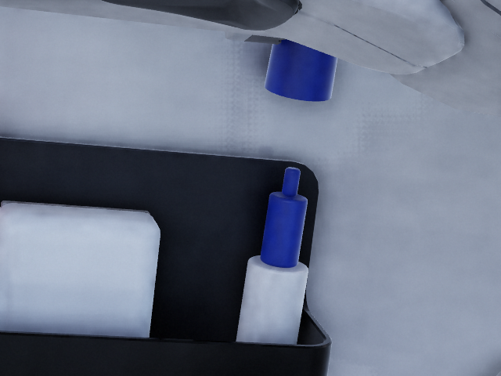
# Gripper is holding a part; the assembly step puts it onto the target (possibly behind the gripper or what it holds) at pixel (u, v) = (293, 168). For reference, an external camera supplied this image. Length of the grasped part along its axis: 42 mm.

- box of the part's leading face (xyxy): [264, 81, 331, 101]
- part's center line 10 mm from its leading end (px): (304, 56)
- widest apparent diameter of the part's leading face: 68 px
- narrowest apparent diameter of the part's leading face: 16 px
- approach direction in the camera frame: [-0.12, 0.97, 0.19]
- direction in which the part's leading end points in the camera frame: [-0.16, 0.93, 0.32]
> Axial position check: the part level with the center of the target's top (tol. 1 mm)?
no
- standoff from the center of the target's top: 2.18 cm
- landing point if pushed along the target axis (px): (287, 167)
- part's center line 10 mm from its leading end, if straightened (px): (302, 55)
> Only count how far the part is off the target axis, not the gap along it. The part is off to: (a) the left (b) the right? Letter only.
a
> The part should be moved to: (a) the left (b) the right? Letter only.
b
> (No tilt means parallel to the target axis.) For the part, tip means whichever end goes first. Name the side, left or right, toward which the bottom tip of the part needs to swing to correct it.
right
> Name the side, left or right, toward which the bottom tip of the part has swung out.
left
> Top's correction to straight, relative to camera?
8° away from the camera.
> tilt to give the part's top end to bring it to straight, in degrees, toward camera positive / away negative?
-8°
